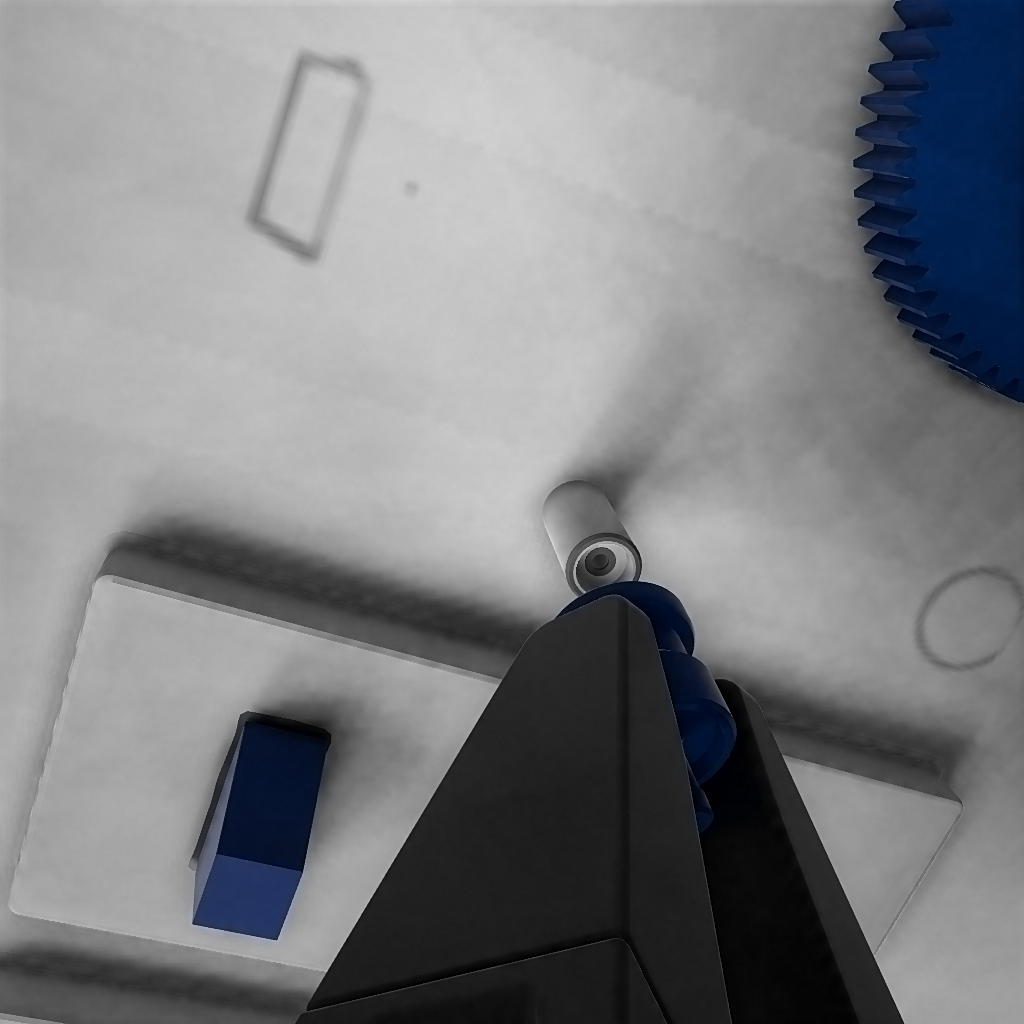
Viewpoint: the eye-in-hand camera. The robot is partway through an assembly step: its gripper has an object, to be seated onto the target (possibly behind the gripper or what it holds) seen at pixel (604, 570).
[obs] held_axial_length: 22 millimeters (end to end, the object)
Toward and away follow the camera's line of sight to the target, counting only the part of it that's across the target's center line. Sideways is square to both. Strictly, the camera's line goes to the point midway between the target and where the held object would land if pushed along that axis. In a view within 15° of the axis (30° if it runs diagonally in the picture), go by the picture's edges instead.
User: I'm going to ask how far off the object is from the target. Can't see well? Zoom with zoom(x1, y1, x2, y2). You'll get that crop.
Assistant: zoom(460, 470, 710, 720)
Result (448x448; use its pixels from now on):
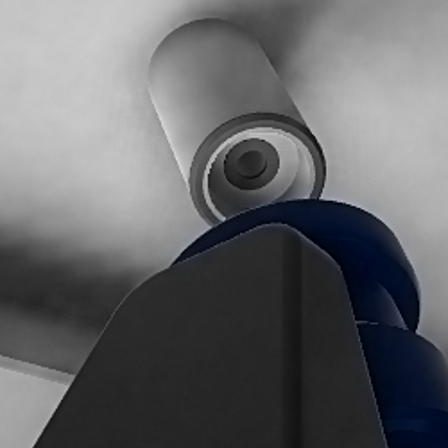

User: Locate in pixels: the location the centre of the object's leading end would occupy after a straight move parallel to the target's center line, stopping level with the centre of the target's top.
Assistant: (230, 196)

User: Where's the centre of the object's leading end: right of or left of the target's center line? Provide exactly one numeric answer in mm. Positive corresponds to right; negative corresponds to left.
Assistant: -2.0

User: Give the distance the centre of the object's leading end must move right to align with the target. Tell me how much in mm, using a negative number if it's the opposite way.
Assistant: 2.0

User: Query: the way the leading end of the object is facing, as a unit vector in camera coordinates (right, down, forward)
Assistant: [-0.21, -0.59, 0.78]

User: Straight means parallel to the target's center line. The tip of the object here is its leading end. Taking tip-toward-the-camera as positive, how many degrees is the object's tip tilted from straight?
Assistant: 15 degrees

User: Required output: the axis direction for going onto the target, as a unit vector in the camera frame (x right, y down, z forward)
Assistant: [-0.13, -0.37, 0.92]

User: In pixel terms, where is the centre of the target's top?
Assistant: (259, 180)

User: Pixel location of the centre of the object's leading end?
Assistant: (275, 296)
